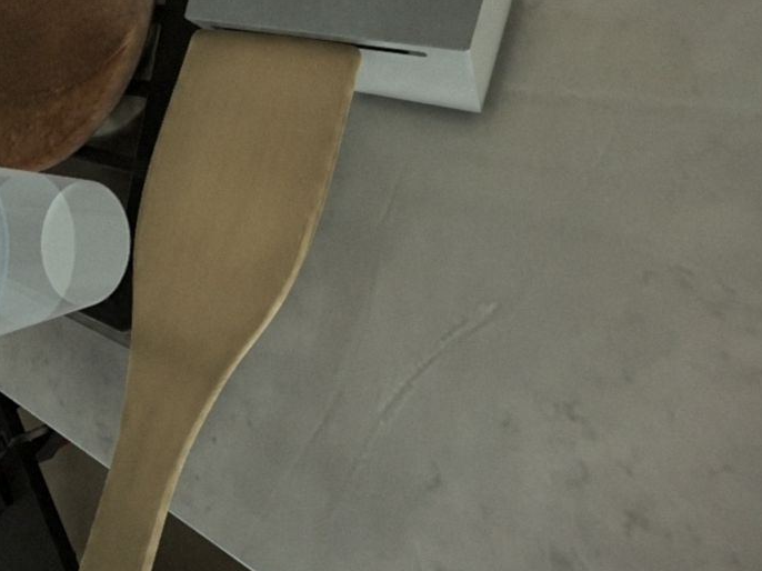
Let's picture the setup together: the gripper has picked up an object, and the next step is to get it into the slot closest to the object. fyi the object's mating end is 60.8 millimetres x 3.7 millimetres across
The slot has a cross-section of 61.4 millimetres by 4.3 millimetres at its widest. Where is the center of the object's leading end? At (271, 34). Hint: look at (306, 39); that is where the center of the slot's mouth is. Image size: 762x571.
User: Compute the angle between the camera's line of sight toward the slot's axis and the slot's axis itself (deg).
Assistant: 77°
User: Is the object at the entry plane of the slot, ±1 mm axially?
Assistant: Yes
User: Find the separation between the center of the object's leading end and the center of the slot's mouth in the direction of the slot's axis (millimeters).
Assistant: 1 mm
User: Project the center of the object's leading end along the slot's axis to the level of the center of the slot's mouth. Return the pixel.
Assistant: (272, 33)
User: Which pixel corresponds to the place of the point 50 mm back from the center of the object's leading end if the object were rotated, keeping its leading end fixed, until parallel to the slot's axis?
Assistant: (231, 190)
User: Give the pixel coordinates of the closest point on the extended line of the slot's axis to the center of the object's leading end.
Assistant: (306, 41)
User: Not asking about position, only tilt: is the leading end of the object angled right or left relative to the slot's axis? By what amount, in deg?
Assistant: Right, 1°
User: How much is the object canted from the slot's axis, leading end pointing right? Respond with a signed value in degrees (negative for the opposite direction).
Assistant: +1
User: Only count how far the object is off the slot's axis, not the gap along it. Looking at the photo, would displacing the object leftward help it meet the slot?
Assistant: No
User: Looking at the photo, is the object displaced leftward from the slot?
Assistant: Yes
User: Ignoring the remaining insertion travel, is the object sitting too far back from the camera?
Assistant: Yes.
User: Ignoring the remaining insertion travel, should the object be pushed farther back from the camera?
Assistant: No.
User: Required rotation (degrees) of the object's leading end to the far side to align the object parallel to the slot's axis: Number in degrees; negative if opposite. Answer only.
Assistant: -4
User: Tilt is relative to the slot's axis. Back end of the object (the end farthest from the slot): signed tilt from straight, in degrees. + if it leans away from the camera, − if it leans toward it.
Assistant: -4°
